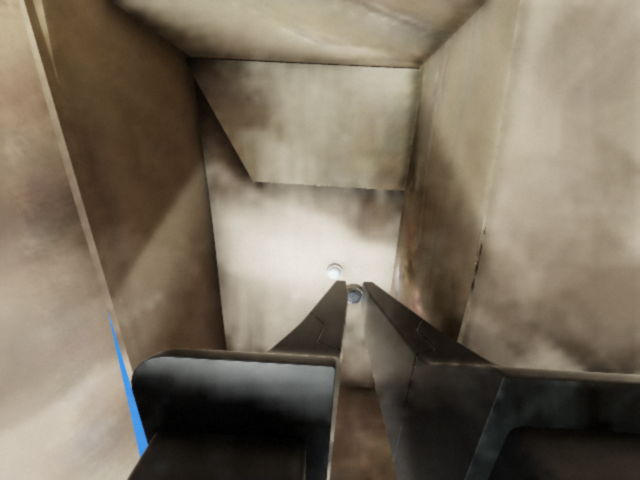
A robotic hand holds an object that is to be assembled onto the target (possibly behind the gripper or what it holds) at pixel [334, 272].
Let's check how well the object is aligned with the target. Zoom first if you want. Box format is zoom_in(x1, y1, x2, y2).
zoom_in(300, 210, 400, 310)
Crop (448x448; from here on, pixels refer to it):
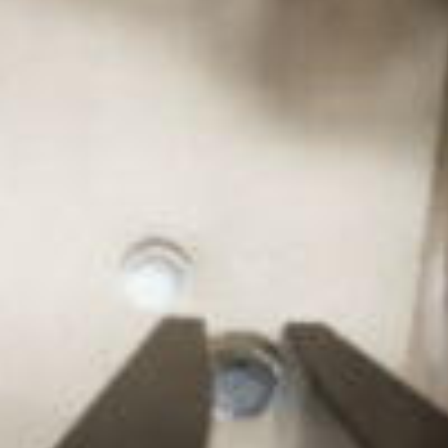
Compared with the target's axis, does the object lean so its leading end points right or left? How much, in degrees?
Unclear from this view: somewhere between 24° left and 8° right. I'd look again from closer, or from another side.
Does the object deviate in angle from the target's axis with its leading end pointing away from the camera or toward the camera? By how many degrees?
Can't tell exactly from this view: somewhere between 29° toward and 4° away. A closer look or another angle would help.
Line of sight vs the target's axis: 27°
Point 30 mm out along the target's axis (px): [168, 421]
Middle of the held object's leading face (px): [237, 365]
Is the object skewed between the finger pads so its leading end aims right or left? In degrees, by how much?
Can't tell exactly from this view: probably between 8° left and 20° right. A closer look or another angle would help.
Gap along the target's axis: 28.4 mm
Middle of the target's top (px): [156, 281]
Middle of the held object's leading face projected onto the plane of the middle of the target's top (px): [211, 242]
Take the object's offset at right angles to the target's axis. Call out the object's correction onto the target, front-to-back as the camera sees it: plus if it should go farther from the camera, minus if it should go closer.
+4.1 mm
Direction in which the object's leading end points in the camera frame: [0.04, -0.42, 0.91]
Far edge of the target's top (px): [161, 312]
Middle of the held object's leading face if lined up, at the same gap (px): [168, 412]
